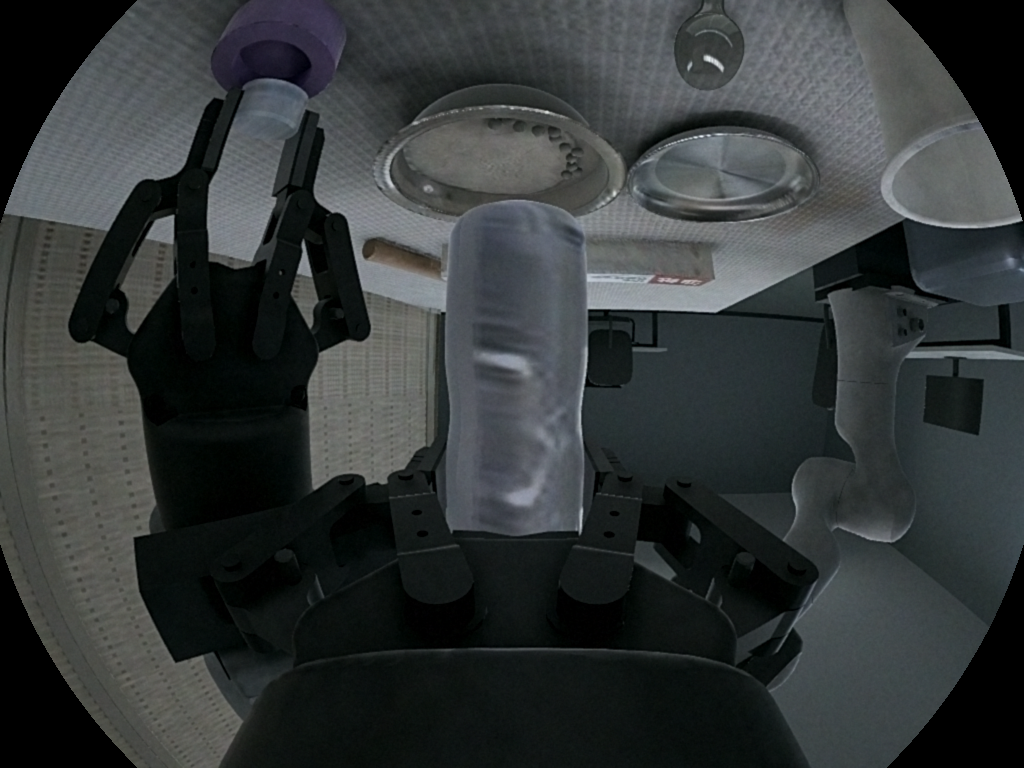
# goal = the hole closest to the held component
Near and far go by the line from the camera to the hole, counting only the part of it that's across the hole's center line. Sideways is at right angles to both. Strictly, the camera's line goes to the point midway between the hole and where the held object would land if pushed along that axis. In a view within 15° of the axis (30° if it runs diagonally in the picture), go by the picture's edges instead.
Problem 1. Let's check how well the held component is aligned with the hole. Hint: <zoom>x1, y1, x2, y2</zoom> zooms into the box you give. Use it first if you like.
<zoom>190, 0, 340, 150</zoom>
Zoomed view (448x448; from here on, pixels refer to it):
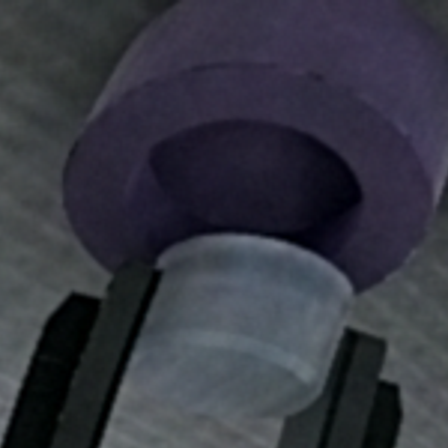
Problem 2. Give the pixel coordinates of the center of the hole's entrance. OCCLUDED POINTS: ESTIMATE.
(242, 205)
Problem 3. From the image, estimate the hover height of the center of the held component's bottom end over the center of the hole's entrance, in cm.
0.34 cm
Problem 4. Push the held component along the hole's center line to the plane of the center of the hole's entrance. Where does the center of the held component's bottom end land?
(260, 267)
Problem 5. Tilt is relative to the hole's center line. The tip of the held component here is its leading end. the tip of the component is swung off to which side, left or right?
right
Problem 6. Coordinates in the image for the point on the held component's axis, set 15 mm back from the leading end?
(221, 374)
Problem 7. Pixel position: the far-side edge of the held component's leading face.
(239, 323)
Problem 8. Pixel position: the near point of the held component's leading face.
(272, 239)
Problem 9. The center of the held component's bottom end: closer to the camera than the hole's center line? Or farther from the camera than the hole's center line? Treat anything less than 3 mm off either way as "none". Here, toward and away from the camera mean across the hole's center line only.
Farther
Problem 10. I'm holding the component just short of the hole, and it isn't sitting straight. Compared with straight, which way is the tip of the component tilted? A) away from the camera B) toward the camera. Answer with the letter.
B
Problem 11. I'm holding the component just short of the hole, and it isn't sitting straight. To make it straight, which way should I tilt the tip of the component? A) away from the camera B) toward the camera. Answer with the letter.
A
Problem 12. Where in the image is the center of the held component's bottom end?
(254, 284)
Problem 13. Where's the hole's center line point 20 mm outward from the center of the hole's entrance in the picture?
(200, 314)
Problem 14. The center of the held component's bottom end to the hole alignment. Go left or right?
Left
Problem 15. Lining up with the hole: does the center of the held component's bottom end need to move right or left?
Left
